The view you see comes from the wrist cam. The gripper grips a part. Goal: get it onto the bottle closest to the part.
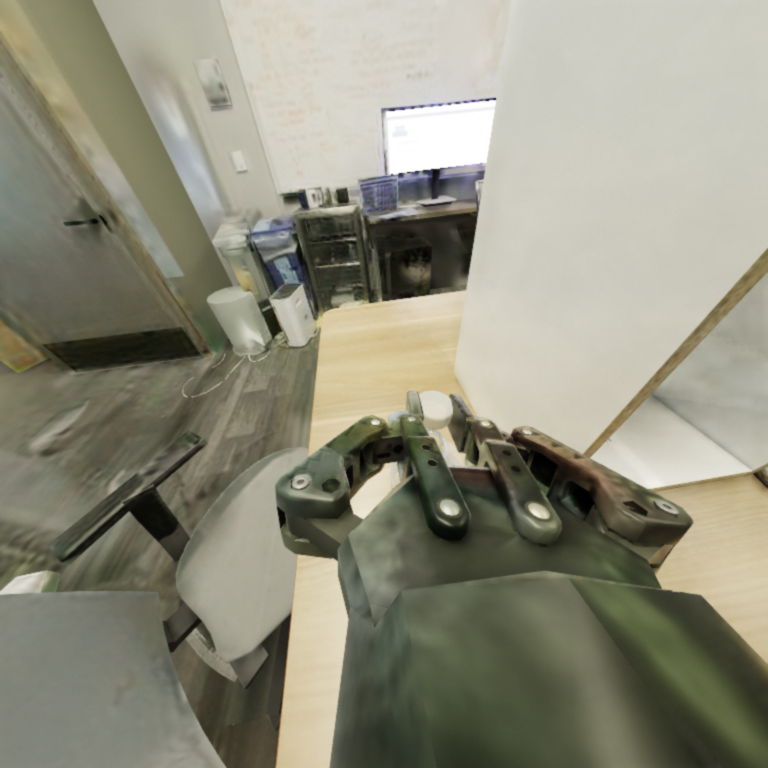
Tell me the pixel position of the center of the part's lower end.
x=432, y=414
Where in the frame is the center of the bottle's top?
x=430, y=436
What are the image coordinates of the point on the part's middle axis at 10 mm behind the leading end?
x=434, y=404
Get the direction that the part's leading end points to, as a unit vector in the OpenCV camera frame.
[-0.04, 0.71, 0.70]
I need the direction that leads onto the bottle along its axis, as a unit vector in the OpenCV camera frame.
[0.07, 0.73, 0.68]
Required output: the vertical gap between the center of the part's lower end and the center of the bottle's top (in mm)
25.4 mm
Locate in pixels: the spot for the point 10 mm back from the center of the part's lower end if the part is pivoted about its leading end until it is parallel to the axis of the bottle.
x=433, y=404
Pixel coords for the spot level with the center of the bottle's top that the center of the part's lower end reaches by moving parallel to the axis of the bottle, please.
x=430, y=436
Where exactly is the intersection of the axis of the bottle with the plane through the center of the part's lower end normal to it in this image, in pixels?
x=432, y=415
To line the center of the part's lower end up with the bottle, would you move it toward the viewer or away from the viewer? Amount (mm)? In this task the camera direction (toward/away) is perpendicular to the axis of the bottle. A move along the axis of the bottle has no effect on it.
toward, 0.8 mm
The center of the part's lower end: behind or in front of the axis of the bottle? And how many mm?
behind, 0.8 mm
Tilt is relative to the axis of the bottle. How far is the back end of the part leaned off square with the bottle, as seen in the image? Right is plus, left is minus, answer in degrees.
6°
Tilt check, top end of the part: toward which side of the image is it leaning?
Right
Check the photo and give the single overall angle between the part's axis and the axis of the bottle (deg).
6°
